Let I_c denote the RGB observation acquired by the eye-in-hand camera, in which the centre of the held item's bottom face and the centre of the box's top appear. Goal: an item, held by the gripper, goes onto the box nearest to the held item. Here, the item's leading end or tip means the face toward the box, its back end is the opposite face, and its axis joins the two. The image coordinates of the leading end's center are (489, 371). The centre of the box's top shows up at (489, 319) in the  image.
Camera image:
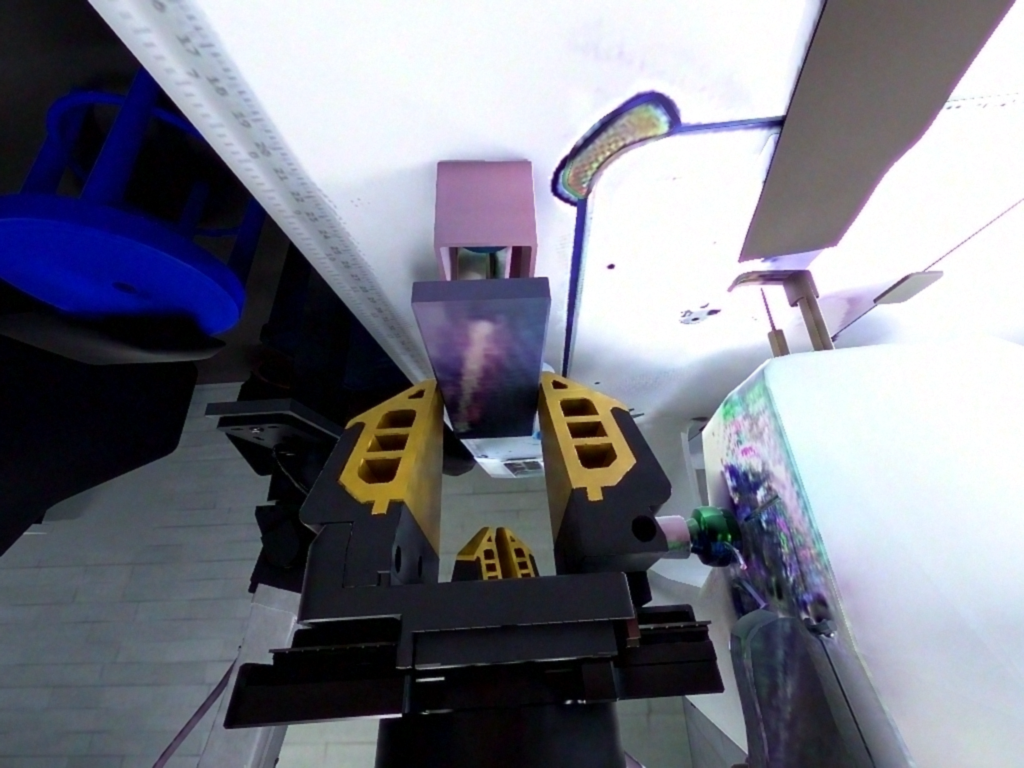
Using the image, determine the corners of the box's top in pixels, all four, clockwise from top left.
(433, 243), (536, 242), (523, 364), (461, 365)
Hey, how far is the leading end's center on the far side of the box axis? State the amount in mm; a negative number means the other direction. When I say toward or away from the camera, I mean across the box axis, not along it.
-10
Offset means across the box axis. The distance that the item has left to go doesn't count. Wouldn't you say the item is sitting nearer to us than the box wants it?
Yes
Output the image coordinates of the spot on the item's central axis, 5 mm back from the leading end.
(489, 383)
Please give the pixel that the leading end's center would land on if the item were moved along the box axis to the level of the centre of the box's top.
(488, 306)
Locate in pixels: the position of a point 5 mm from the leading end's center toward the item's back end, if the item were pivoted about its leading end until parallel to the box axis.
(489, 384)
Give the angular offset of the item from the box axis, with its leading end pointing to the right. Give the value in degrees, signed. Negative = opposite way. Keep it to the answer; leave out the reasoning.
-1
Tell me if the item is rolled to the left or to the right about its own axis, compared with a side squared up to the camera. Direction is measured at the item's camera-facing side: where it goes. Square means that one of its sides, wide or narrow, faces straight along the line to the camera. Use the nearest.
left
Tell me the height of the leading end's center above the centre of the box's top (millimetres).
28 mm
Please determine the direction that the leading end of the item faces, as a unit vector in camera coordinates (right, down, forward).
[-0.05, -0.88, 0.48]
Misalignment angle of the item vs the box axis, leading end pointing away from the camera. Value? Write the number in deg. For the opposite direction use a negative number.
7
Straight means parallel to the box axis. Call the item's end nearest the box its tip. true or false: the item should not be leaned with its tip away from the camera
true
